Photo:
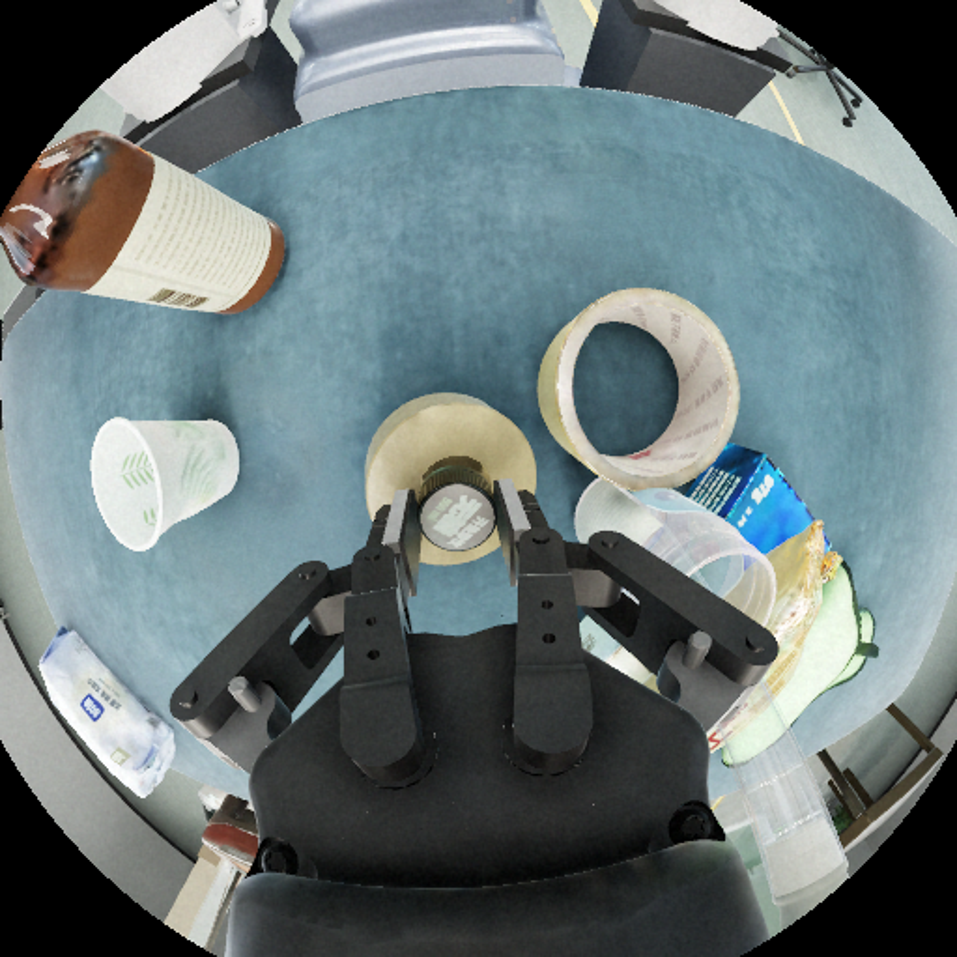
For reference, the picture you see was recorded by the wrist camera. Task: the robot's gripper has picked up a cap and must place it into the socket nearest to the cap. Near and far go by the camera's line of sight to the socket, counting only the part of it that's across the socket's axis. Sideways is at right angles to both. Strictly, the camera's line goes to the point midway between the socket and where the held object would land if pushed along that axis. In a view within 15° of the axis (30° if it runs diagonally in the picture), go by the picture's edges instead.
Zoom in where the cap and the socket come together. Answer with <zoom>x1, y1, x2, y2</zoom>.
<zoom>350, 390, 540, 580</zoom>
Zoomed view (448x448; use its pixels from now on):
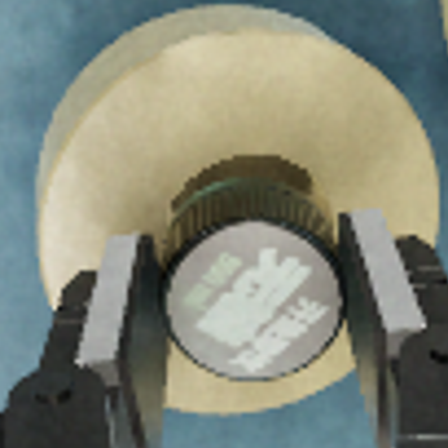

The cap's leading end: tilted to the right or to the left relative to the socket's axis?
Right

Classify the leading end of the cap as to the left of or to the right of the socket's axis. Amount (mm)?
2 mm left

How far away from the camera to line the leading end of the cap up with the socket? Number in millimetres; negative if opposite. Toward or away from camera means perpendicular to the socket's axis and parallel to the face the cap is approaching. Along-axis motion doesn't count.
1
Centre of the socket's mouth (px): [249, 239]
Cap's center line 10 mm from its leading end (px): [250, 287]
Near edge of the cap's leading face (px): [208, 185]
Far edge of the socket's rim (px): [287, 305]
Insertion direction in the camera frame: [-0.28, -0.36, 0.89]
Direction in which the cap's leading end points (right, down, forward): [-0.08, -0.41, 0.91]
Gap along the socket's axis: 9 mm
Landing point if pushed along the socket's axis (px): [238, 239]
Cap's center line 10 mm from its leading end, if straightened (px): [263, 284]
